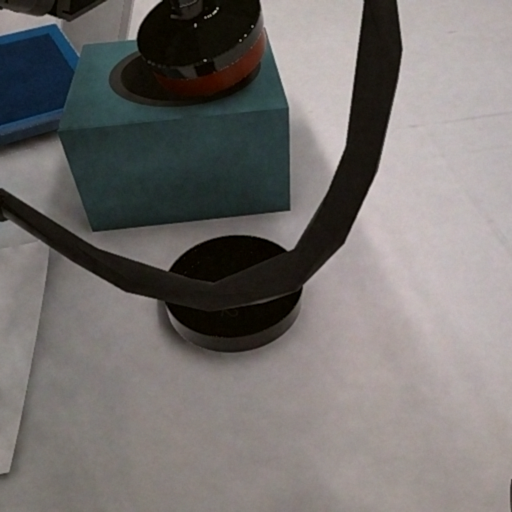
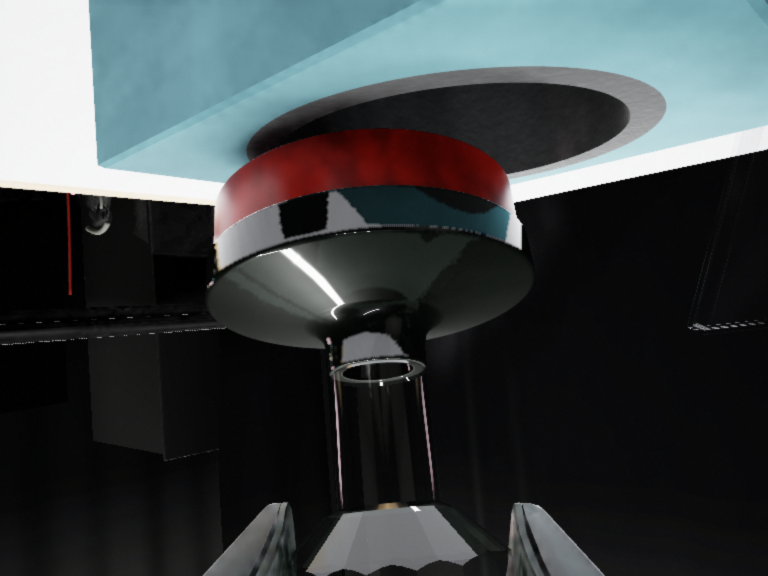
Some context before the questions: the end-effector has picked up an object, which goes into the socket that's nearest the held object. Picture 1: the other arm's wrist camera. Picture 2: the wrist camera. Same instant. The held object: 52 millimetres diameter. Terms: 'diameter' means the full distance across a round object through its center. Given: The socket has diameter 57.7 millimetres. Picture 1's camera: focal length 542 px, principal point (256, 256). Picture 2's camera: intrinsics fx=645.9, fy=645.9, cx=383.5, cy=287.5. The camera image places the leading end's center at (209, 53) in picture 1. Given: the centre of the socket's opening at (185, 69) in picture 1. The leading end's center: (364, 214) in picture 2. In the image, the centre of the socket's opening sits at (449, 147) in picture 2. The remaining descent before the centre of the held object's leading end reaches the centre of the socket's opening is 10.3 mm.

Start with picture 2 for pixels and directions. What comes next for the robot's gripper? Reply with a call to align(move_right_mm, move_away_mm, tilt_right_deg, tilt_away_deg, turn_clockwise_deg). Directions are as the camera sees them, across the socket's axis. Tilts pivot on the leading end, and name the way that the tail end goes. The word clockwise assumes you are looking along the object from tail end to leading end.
align(15.4, 0.2, -2, 18, 0)
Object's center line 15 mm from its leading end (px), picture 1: (197, 22)
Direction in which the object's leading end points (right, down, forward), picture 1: [0.25, 0.50, 0.83]
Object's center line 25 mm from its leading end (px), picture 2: (376, 356)
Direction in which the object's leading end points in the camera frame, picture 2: [-0.09, -0.93, 0.36]
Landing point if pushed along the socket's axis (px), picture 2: (360, 155)
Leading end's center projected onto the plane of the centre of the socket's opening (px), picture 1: (212, 76)

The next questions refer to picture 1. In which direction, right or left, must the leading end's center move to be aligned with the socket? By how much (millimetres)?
11.4 mm left
